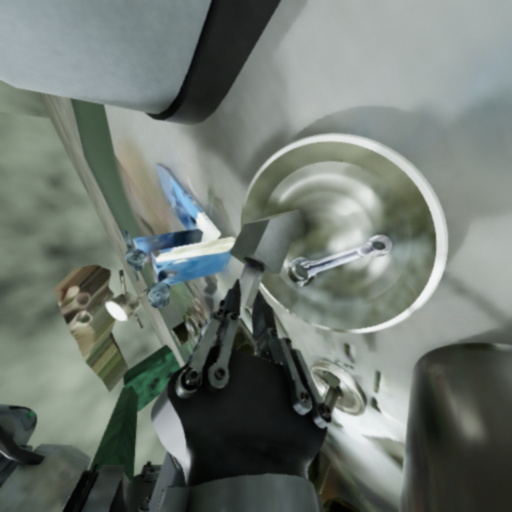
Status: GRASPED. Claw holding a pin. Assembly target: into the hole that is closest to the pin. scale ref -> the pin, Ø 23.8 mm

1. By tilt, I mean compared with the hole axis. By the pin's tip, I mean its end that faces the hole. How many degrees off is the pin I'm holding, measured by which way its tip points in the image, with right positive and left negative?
-4.0°
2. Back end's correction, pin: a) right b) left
b
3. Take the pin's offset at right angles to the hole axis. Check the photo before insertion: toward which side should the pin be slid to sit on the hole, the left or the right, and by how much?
The left, 3.3 mm
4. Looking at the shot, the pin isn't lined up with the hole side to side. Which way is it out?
Right
